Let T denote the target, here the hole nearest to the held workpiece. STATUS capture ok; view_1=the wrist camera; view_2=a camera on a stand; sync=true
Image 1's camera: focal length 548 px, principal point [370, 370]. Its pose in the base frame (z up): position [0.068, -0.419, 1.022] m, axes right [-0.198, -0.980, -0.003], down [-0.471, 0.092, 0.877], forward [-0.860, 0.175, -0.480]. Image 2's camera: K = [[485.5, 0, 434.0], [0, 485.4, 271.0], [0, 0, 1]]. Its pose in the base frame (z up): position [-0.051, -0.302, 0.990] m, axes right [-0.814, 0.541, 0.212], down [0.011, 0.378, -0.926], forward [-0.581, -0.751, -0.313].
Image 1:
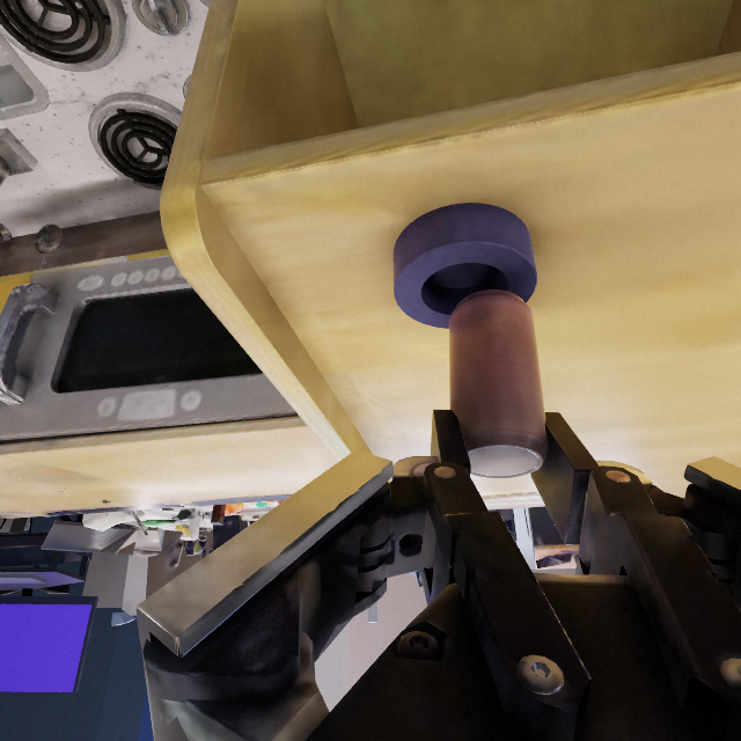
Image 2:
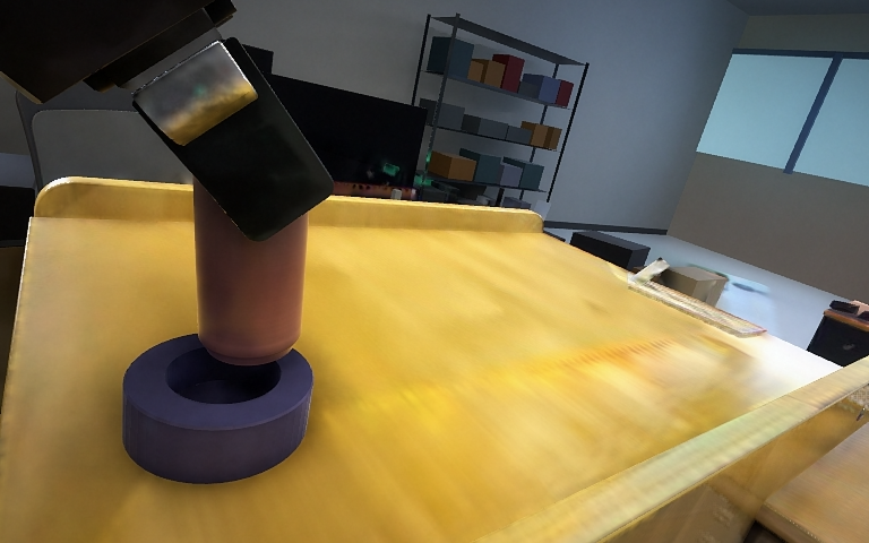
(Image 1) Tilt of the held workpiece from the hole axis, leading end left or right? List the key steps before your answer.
Leading end at [489, 312]
50 mm back along its center line: [498, 449]
If it were straight, that would be at [507, 454]
The difference has a component of 8.1 px left
At about 3.55 px/mm, that's 8.1 / 3.55 = 2.3 mm
Its rear end leans asin(2.3 / 50) = 3° that way, so its leading end points right
=> Right
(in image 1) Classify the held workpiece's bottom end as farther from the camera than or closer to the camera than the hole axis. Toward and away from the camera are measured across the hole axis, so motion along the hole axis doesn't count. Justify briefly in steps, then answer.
Image 1: leading end at [489, 312], hole at [464, 291]
Image 2: leading end at [251, 341], hole at [225, 371]
Let g be the gap along the axis, d the offset away from image 1's camera, and s the offset to the right in image 1
s ≈ 7.5 mm
In image 1 it looks 8.2 mm out along the axis: 0.81 g + 0.59 d - 0.01 s = 8.2
In image 2 it looks 6.0 mm across the axis (right is positive): 0.96 d - 0.28 s = 6.0
Solving: g = 4.1 mm, d = 8.4 mm
=> Farther
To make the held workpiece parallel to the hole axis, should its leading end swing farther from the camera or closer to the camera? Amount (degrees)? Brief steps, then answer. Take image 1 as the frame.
If it were straight, the held workpiece would be seen about 56° from end-on
It's seen about 51° from end-on
Its rear end leans 56 - 51 = 5° closer to the camera, so its leading end points farther from the camera
=> Closer, 5°
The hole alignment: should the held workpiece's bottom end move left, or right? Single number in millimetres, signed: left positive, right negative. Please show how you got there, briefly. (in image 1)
Leading end at [489, 312], hole at [464, 291]
Gap along the axis ≈ 4.2 mm
Pushed straight in, it lands at [488, 302]
Its miss has a component of 22.8 px right
Scale that way ≈ 3.06 px/mm
Offset = 22.8 / 3.06 = 7.5 mm
=> 7.5
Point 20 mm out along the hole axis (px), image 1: [469, 343]
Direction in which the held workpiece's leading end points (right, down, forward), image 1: [0.07, -0.84, 0.54]
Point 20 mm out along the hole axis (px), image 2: [231, 304]
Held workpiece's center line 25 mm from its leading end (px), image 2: [252, 262]
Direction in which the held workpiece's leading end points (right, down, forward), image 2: [-0.17, 0.90, 0.40]
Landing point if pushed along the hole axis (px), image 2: [249, 354]
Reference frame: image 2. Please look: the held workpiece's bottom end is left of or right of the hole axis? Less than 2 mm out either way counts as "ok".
Right
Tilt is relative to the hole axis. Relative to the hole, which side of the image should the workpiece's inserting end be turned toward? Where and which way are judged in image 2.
Left
